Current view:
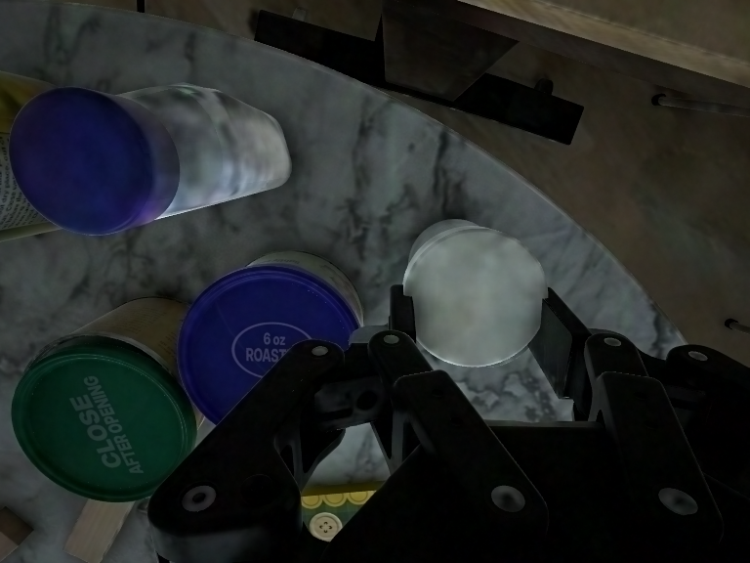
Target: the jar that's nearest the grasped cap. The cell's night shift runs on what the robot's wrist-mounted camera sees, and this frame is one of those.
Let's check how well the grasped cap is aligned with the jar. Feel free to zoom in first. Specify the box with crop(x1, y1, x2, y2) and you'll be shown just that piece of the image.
crop(280, 90, 620, 430)
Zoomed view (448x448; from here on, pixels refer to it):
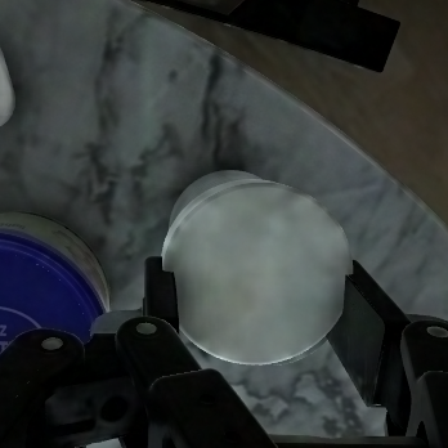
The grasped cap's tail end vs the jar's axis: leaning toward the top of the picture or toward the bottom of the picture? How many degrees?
4.7° up
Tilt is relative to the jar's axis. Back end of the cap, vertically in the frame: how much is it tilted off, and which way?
4.7°, up
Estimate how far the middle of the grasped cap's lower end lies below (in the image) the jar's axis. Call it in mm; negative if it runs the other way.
-12
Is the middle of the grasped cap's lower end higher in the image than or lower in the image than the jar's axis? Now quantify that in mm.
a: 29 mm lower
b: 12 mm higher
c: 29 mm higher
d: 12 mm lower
b
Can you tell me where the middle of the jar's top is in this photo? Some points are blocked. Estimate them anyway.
(273, 300)
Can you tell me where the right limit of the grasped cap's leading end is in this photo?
(336, 266)
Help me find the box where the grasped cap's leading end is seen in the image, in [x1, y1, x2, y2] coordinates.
[160, 179, 336, 347]
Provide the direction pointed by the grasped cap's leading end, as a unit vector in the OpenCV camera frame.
[0.02, -0.17, 0.98]
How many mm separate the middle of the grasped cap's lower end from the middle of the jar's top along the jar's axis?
7 mm
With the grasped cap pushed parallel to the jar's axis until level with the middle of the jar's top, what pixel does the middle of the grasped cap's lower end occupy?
(244, 259)
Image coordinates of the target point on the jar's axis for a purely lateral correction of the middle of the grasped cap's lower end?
(278, 308)
